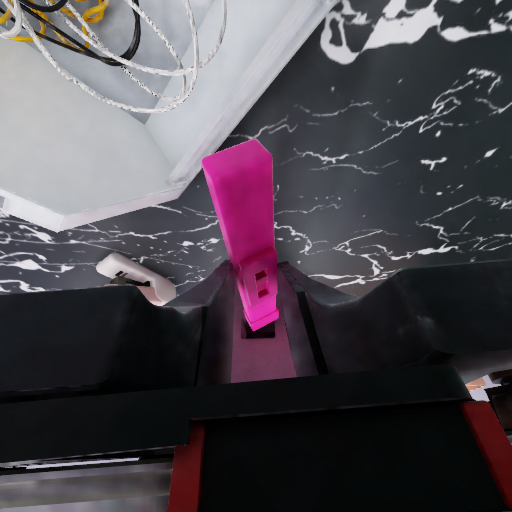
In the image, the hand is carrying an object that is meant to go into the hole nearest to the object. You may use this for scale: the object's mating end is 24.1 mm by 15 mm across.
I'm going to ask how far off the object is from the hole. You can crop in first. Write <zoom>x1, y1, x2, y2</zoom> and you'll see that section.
<zoom>190, 240, 330, 380</zoom>
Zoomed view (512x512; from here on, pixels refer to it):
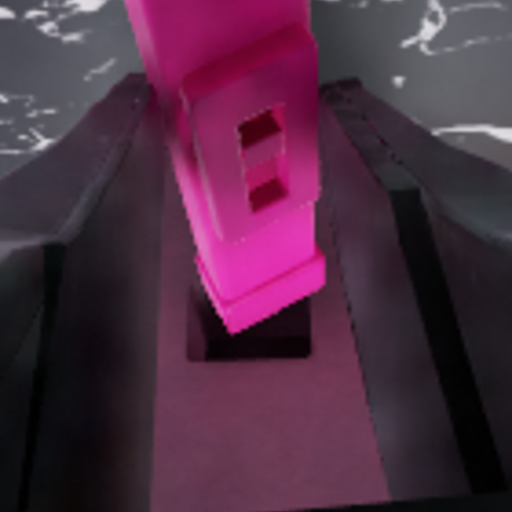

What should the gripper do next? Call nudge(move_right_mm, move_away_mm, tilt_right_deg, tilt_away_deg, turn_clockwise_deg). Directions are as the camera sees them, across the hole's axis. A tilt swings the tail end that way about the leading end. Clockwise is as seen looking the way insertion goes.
nudge(-5.0, -4.3, -1, 6, 28)

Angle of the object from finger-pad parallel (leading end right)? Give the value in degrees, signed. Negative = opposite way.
2

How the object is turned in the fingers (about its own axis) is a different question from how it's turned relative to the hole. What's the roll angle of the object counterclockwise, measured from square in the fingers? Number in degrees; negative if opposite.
24

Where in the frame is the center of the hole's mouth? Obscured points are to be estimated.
[248, 319]

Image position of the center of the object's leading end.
[263, 282]

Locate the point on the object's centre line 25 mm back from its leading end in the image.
[257, 239]

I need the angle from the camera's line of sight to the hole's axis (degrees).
24

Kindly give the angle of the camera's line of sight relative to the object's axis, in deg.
20

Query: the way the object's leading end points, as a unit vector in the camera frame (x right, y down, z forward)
[0.07, 0.54, 0.84]

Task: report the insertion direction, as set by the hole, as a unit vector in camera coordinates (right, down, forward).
[0.10, 0.63, 0.77]

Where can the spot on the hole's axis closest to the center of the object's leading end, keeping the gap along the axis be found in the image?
[245, 304]

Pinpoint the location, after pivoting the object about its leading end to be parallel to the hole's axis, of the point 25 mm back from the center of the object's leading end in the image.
[253, 227]

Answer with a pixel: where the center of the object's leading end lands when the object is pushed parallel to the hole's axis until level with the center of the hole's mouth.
[266, 297]
